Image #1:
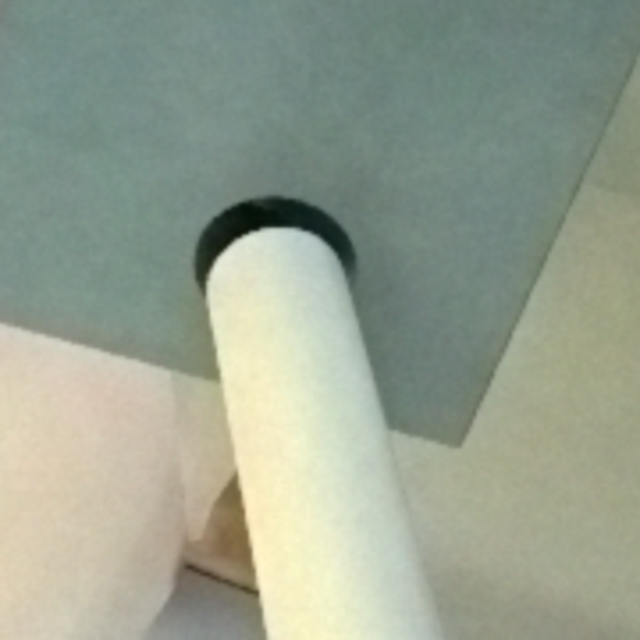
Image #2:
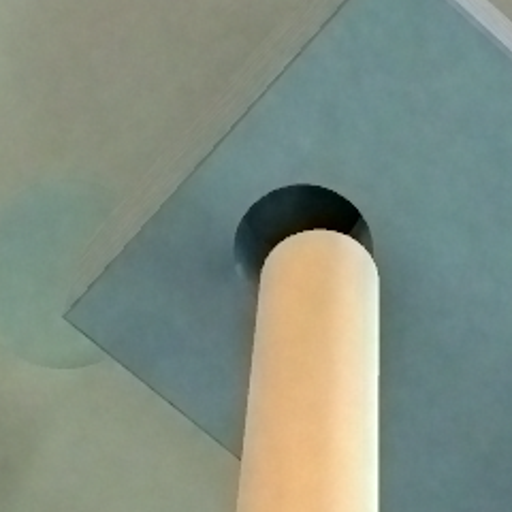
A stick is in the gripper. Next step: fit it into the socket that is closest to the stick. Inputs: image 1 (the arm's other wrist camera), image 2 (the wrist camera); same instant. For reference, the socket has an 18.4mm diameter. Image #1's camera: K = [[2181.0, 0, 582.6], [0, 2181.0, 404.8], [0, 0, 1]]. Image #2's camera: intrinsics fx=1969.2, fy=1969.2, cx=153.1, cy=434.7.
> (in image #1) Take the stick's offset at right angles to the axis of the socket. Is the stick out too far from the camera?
No
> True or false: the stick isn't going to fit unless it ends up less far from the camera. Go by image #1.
False
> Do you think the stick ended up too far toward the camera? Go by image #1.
Yes
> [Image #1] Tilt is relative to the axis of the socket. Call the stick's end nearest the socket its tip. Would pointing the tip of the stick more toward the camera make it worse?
No
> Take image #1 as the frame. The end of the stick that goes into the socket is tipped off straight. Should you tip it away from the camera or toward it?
toward
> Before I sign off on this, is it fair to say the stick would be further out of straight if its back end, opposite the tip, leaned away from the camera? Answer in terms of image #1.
No
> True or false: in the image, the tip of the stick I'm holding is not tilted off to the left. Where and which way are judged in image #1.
False
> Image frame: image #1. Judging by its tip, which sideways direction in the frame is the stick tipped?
Left
